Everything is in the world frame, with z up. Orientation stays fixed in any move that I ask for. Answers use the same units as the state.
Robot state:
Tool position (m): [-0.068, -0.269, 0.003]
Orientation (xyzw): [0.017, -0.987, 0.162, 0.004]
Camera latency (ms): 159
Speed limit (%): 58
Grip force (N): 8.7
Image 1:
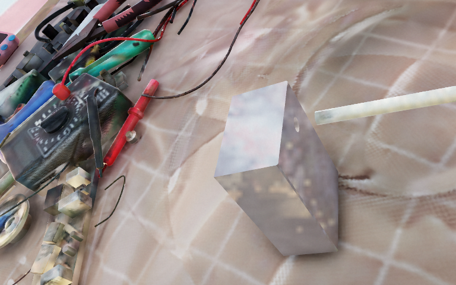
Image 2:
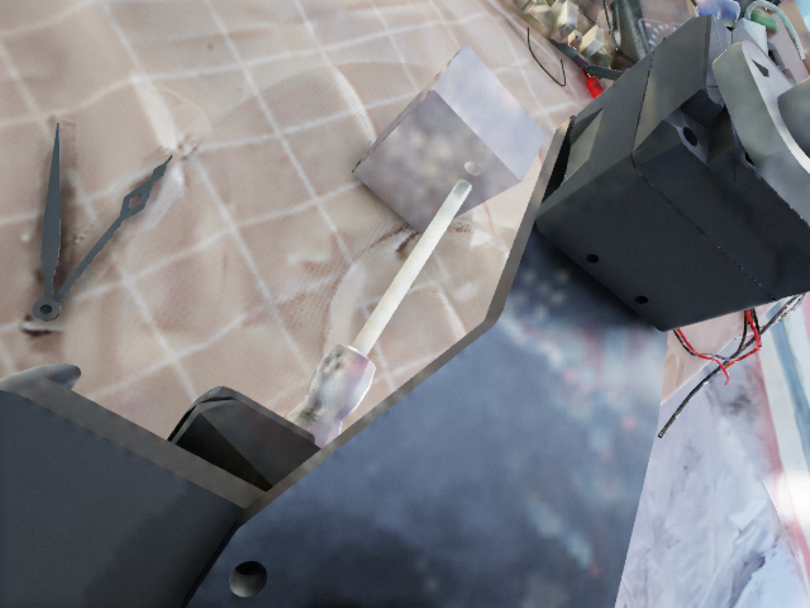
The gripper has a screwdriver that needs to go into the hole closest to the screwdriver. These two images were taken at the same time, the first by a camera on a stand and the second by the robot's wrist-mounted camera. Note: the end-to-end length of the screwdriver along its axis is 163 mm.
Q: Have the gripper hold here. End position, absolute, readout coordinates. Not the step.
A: [-0.068, -0.269, 0.003]
